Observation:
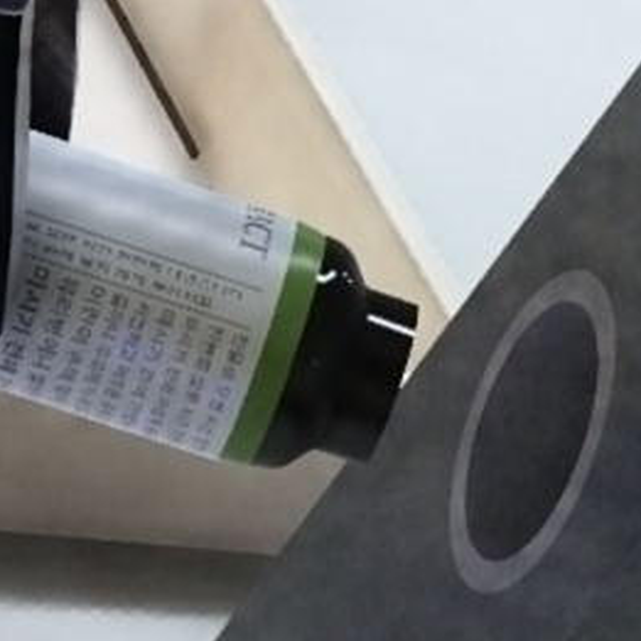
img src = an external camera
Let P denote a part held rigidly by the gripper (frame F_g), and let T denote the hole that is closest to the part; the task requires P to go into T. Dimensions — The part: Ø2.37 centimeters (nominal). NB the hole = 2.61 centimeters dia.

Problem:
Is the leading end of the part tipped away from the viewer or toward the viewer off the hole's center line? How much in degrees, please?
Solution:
toward, 14°

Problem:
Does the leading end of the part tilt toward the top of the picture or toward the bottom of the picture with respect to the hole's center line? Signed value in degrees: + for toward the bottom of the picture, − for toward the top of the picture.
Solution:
0
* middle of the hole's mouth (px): (529, 430)
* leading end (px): (390, 384)
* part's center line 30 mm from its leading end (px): (85, 282)
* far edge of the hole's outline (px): (480, 414)
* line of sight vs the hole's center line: 67°
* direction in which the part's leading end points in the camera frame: [0.93, 0.31, 0.17]
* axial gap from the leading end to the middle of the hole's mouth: 15.0 mm
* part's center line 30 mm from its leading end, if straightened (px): (96, 286)
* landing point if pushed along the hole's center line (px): (529, 431)
